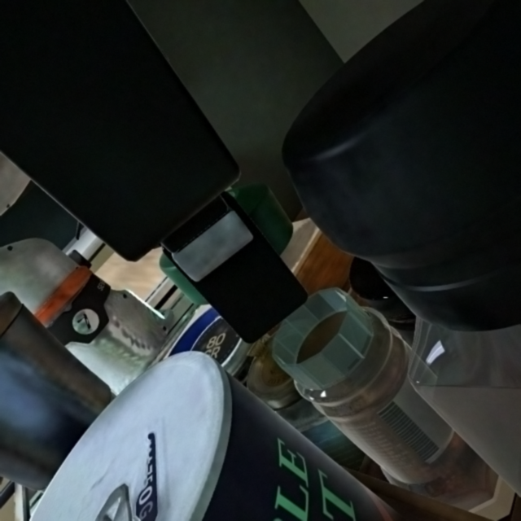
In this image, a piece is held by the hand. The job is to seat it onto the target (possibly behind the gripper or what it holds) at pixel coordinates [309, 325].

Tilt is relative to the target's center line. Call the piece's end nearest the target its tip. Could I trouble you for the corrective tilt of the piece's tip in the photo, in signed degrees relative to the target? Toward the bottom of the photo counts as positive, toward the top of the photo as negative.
-7°
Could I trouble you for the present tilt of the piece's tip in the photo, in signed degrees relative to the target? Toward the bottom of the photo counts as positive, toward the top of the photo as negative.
+7°
